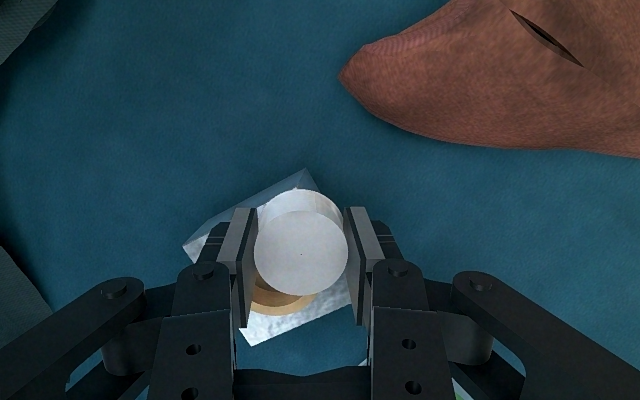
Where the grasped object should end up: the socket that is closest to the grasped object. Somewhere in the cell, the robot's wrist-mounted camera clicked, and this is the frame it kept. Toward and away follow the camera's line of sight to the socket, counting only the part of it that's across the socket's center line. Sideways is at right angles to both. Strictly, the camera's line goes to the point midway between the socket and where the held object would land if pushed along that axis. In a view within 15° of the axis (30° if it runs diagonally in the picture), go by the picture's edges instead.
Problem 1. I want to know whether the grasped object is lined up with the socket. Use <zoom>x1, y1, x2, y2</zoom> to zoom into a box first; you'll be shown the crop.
<zoom>180, 90, 450, 360</zoom>
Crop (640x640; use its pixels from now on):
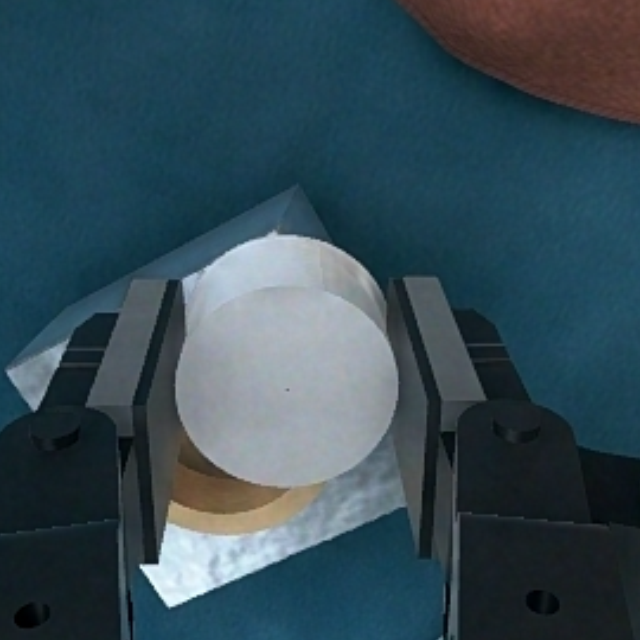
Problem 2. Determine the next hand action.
Tilt the grasped object's tail end 7° left, pivoting on its leading end. Shift the grasped object 6.0 mm left and 20.2 mm to the far side. Then push it straight in.
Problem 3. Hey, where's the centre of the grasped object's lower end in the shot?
(287, 337)
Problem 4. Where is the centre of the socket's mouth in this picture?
(214, 423)
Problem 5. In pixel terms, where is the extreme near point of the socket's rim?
(247, 334)
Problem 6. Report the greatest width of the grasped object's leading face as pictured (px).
210 px
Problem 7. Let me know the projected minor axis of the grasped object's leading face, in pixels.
196 px
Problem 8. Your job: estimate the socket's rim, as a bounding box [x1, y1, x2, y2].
[114, 328, 315, 513]
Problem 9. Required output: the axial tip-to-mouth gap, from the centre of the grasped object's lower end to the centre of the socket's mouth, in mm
2.9 mm
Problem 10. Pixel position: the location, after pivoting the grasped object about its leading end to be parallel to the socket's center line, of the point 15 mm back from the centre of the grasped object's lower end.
(274, 377)
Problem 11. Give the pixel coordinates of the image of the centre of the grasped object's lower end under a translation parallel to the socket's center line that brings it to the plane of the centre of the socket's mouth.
(290, 330)
